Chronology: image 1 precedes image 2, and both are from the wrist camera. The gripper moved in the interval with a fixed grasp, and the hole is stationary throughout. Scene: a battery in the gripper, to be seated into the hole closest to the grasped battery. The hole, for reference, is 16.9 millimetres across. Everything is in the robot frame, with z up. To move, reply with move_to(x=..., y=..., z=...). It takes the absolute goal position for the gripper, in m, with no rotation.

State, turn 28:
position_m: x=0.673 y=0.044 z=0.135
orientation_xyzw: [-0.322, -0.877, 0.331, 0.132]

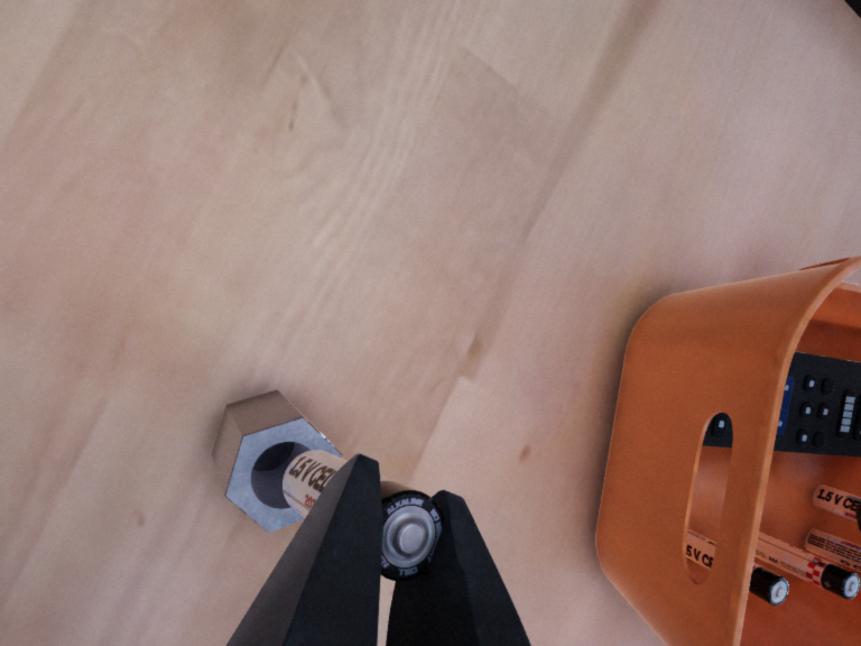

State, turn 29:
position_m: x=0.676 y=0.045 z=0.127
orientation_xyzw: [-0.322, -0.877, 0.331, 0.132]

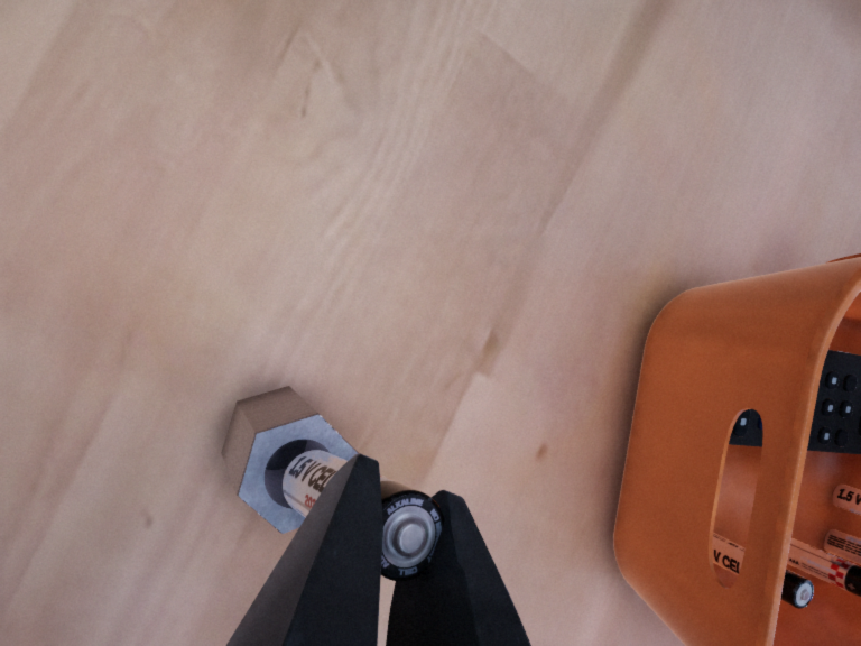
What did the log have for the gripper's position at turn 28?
x=0.673 y=0.044 z=0.135

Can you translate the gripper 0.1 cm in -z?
move_to(x=0.676, y=0.045, z=0.126)
